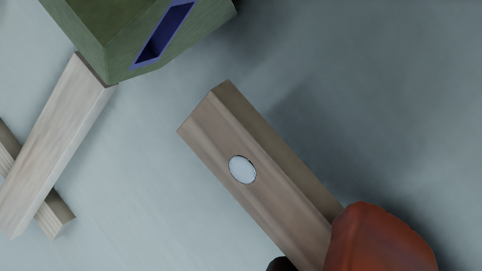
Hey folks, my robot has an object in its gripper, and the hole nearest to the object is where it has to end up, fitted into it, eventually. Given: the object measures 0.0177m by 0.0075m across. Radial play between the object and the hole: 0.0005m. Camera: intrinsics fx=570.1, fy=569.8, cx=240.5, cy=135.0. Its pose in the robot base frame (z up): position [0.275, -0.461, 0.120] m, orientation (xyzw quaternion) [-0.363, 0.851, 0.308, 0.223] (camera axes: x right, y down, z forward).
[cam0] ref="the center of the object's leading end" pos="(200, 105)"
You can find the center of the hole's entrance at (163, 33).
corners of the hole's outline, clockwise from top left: (170, 6), (195, 1), (158, 56), (133, 64)
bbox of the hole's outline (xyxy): [133, 1, 195, 64]
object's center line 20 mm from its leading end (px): (257, 169)
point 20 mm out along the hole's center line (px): (219, 99)
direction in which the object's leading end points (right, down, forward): [-0.67, -0.75, 0.05]
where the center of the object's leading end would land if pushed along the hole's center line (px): (156, 52)
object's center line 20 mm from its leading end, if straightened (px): (255, 170)
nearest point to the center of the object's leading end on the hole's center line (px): (210, 88)

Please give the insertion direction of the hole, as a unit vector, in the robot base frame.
[1.00, 0.00, 0.00]

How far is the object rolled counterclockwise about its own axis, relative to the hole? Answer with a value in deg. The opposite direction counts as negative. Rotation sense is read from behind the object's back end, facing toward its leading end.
+5

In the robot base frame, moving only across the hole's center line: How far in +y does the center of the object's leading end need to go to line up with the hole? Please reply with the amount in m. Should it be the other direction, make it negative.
-0.007

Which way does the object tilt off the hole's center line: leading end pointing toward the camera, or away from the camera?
toward

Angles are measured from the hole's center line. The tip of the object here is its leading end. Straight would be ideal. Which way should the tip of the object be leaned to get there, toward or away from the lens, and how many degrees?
Away from the lens, 6°

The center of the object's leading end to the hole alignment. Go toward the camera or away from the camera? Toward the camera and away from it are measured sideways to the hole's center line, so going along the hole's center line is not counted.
toward

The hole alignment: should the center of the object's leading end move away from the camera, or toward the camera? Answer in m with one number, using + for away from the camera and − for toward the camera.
-0.006

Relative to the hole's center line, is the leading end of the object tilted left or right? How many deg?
2° left

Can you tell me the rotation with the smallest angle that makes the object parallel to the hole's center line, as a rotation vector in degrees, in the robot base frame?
[0, 5, 3]
